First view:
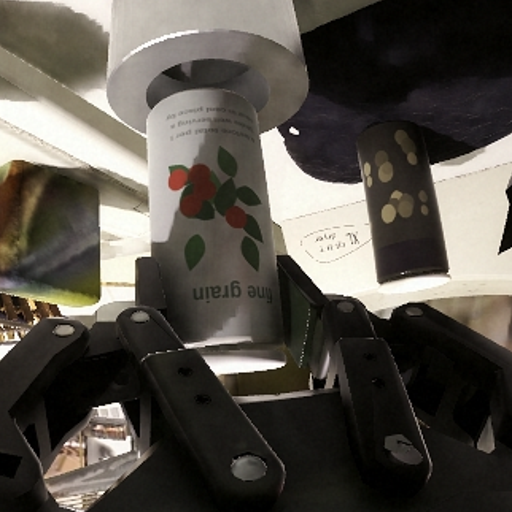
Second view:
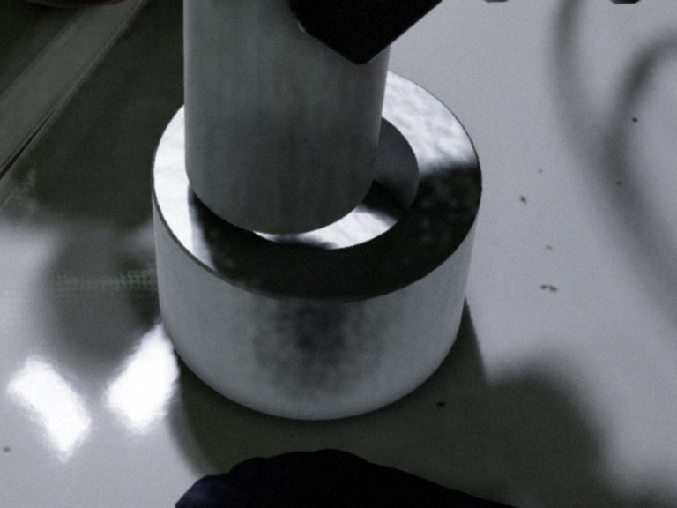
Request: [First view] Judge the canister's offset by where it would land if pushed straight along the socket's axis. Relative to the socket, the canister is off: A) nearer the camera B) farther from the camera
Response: B
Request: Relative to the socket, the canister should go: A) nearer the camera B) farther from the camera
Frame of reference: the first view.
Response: A
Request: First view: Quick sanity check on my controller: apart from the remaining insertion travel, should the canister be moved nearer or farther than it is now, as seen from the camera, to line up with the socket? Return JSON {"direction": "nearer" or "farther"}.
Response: {"direction": "nearer"}
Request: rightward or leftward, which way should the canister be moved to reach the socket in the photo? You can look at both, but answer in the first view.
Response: rightward
